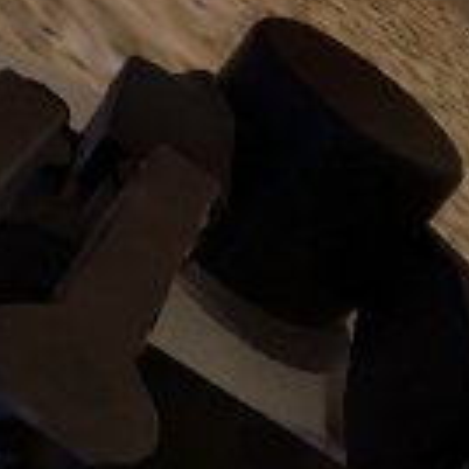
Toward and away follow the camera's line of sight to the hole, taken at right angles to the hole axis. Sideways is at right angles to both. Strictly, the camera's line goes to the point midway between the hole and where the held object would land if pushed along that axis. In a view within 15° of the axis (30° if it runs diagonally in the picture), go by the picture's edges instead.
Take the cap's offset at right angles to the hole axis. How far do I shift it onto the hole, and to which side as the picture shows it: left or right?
1.6 mm to the right
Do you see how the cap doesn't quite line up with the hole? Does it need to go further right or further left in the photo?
It needs to go further right.
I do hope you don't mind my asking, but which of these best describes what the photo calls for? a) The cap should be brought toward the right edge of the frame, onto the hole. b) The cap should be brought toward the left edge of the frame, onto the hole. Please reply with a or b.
a
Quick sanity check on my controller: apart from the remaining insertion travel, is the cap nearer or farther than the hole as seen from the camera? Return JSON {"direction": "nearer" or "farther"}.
{"direction": "nearer"}
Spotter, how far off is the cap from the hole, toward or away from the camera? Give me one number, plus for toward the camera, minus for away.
+1.9 mm
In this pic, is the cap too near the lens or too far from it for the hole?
Too near
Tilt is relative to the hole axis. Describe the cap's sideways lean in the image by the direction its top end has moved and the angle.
Left, 4°
